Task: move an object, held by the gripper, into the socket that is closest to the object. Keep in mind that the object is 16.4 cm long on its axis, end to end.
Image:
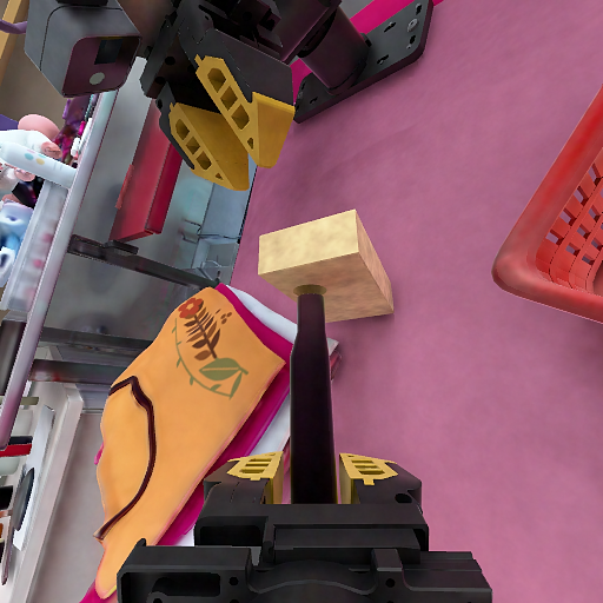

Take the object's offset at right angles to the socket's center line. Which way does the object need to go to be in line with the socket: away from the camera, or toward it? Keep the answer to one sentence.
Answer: It needs to go away from the camera.

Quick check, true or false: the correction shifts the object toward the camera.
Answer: False
